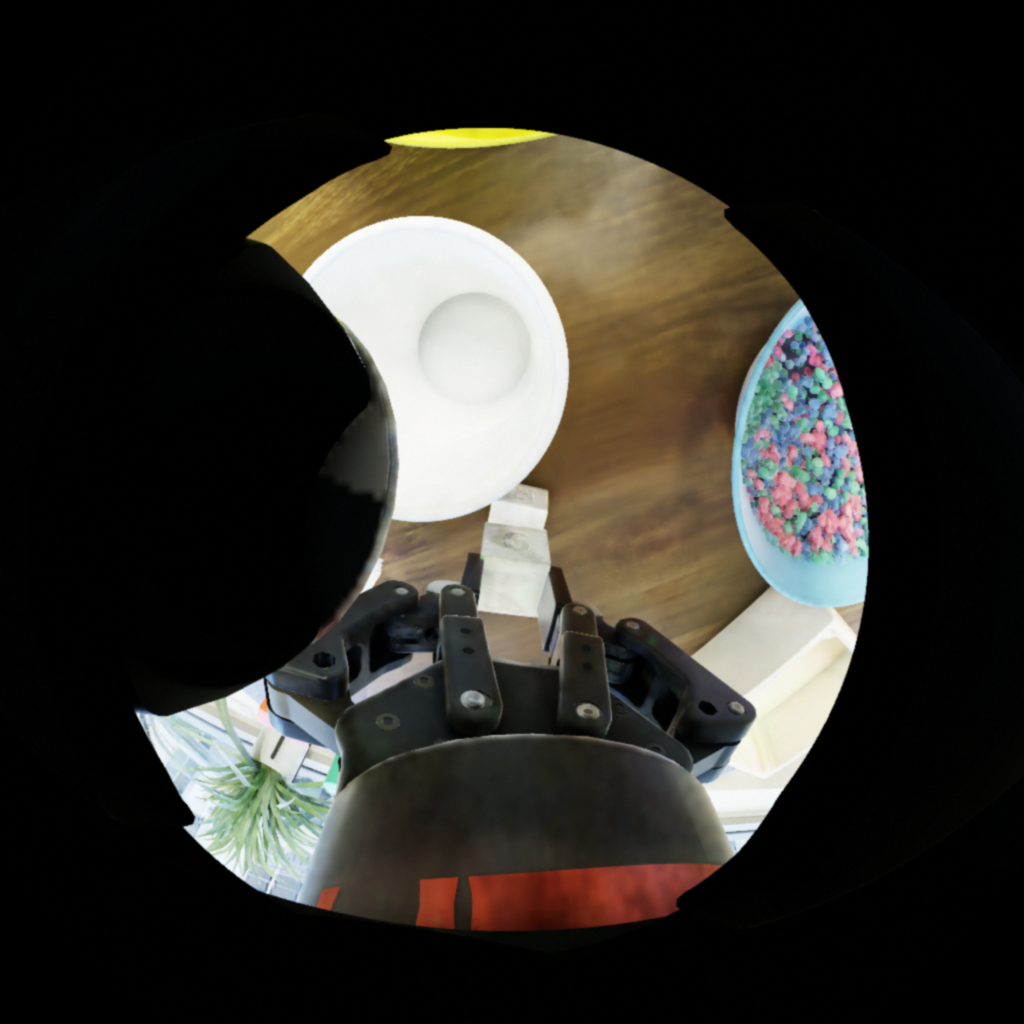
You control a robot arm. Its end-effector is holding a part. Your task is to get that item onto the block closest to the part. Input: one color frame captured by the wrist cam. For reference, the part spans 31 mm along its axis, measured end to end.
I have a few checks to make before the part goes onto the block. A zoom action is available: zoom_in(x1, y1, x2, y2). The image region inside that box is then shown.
zoom_in(410, 460, 570, 620)
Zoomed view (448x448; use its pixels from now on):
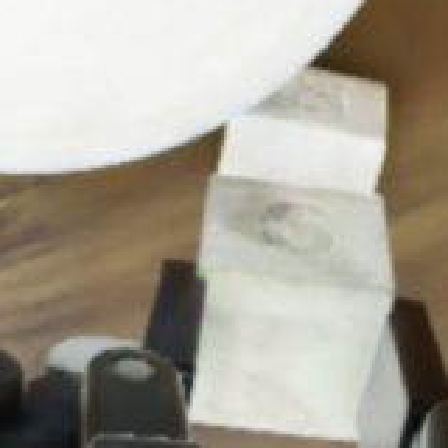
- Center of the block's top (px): (293, 195)
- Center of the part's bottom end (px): (284, 256)
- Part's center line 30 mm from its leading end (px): (281, 356)
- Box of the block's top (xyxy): [203, 108, 388, 277]
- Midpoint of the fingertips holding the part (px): (282, 335)
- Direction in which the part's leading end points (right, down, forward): [0.02, -0.43, 0.90]
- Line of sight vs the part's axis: 31 degrees
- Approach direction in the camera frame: [0.09, -0.43, 0.90]
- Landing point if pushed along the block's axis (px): (293, 207)
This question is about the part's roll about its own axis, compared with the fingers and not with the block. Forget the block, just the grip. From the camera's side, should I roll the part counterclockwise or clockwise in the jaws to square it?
clockwise
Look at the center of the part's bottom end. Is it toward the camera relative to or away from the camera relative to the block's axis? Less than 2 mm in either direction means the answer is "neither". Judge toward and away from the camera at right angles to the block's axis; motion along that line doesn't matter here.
Away
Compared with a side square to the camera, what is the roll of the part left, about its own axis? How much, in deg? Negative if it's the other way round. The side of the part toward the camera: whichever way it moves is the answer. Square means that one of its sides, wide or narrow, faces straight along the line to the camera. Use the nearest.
-6
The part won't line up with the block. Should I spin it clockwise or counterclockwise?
Spin it 3° clockwise.
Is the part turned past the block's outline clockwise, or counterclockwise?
counterclockwise
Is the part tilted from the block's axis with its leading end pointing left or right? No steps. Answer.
Left
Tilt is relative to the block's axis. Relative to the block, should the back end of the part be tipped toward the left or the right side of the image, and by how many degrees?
Toward the left side, 4 degrees
